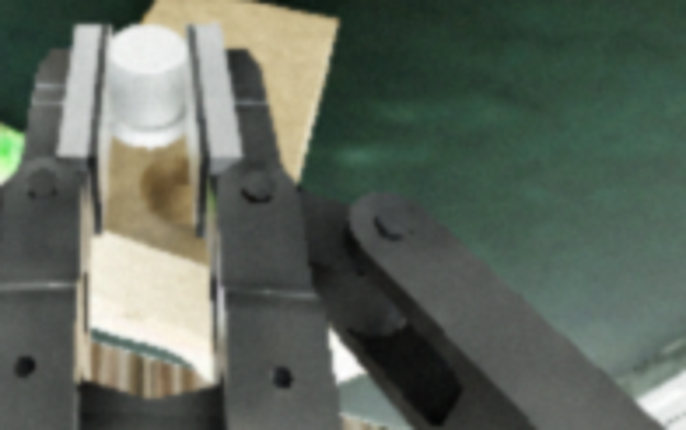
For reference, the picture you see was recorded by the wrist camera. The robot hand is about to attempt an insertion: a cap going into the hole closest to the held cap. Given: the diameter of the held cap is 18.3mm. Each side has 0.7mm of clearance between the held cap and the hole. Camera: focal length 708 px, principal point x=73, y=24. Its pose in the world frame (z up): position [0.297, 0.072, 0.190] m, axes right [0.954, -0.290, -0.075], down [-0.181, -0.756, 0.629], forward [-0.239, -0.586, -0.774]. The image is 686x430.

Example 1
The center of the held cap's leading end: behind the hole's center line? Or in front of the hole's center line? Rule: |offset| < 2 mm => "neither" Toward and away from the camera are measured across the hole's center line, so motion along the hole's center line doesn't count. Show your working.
Leading end at x=146, y=115, hole at x=181, y=187
Gap along the axis ≈ 26.6 mm
Pushed straight in, it lands at x=145, y=195
Its miss has a component of 9.9 px toward the viewer
Scale that way ≈ 3.44 px/mm
Offset = 9.9 / 3.44 = 2.9 mm
Final answer: In front
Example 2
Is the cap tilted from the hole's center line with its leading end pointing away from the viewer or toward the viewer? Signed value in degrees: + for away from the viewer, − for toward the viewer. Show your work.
If it were straight, the cap would be seen about 44° from end-on
It's seen about 45° from end-on
Its tail end leans 45 - 44 = 1° away from the viewer, so its leading end points toward the viewer
Final answer: -1
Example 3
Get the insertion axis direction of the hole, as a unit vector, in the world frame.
[-0.24, -0.97, 0.00]
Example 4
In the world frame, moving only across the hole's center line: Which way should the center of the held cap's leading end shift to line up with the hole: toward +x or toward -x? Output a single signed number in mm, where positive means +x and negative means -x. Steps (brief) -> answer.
Move to the right ≈ 8.4 mm, along [0.97, -0.24, 0.06]
Move away from the viewer ≈ 2.9 mm, along [0.06, -0.01, -1.00]
x: 8.4 × 0.97 + 2.9 × 0.06 = 8.3 mm
Final answer: 8.3
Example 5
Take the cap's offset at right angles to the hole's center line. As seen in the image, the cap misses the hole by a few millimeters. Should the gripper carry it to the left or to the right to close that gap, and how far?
To the right, 8.4 mm
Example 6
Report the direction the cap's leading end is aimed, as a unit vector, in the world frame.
[-0.24, -0.97, 0.01]
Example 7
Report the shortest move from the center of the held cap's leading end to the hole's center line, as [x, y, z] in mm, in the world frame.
[8.3, -2.1, -2.4]
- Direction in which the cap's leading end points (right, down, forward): [0.05, 0.79, 0.62]
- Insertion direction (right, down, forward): [0.05, 0.78, 0.63]
